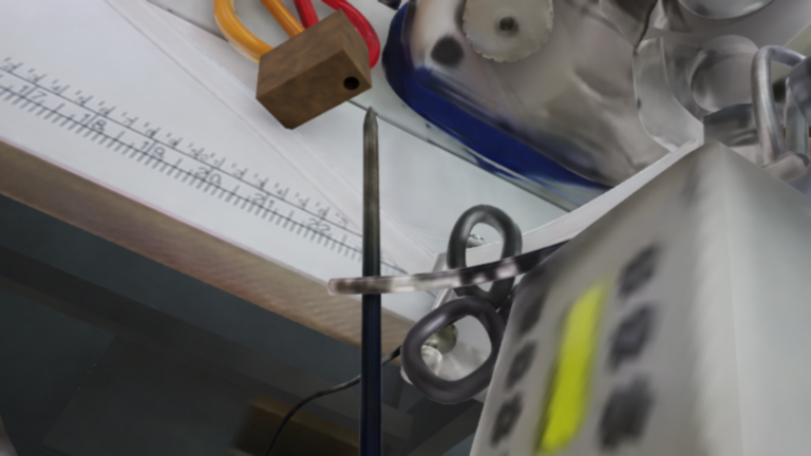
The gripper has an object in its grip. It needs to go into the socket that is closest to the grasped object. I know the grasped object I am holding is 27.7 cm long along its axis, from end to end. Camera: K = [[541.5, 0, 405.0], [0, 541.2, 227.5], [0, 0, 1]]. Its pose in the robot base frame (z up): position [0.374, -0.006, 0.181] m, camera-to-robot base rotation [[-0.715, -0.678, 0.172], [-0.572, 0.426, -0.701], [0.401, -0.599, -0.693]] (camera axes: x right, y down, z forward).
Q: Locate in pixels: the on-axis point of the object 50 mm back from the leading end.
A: (369, 195)

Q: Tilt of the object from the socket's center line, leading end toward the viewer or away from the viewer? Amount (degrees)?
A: toward, 2 degrees

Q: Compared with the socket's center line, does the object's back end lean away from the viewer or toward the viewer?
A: away

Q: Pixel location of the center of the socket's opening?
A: (351, 83)

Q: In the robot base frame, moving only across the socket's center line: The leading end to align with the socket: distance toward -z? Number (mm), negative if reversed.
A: +5.6

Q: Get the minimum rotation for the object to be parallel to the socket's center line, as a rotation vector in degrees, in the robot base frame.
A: [3, 3, 3]

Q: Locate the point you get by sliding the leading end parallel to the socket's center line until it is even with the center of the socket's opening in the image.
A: (367, 77)

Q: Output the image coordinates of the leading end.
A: (370, 107)

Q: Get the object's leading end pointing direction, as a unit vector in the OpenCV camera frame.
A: [-0.03, -0.81, 0.59]

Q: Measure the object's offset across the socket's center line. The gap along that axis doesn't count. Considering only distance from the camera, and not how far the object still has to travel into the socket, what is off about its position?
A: It is too close to the camera

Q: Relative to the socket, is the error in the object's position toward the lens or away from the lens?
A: Toward the lens

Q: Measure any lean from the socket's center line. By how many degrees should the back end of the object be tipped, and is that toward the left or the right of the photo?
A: 4°, toward the right.

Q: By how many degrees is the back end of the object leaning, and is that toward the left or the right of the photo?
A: 4°, toward the left.

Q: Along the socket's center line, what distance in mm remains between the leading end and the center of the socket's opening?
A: 21.3 mm

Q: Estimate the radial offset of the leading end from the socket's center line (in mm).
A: 8.1 mm
